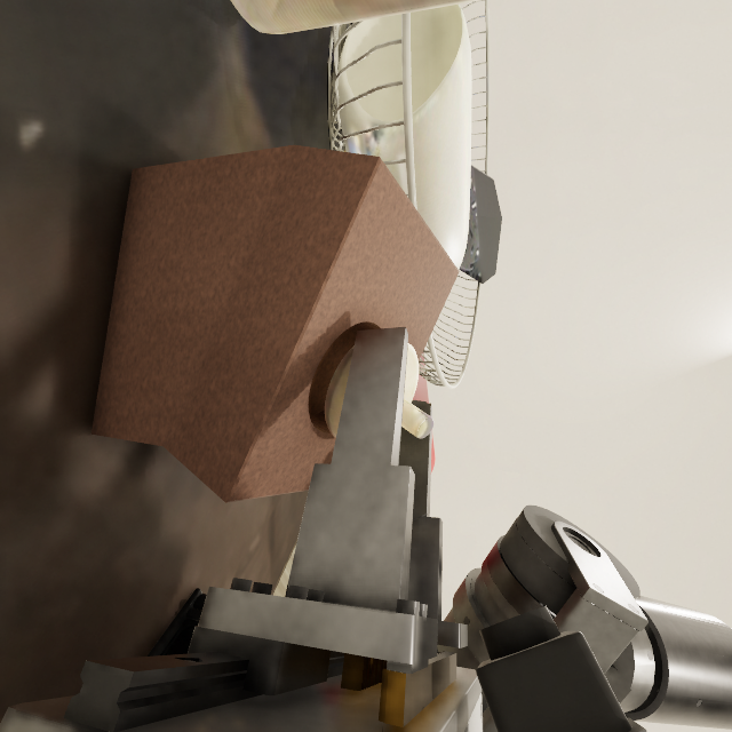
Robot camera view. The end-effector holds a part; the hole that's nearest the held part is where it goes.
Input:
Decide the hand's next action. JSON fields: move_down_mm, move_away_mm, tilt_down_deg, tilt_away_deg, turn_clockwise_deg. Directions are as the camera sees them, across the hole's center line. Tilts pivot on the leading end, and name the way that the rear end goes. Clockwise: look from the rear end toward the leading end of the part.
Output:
{"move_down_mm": -0.6, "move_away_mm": -5.8, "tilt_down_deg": 1, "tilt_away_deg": 1, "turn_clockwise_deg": 0}
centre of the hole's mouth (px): x=351, y=378
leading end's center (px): x=361, y=386
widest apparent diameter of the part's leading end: 113 px
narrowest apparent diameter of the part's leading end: 57 px
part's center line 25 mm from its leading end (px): x=420, y=414
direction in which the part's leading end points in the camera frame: [-0.78, -0.35, 0.51]
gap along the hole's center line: 1.9 mm
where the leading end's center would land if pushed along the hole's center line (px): x=357, y=384
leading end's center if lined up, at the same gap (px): x=355, y=381
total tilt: 1°
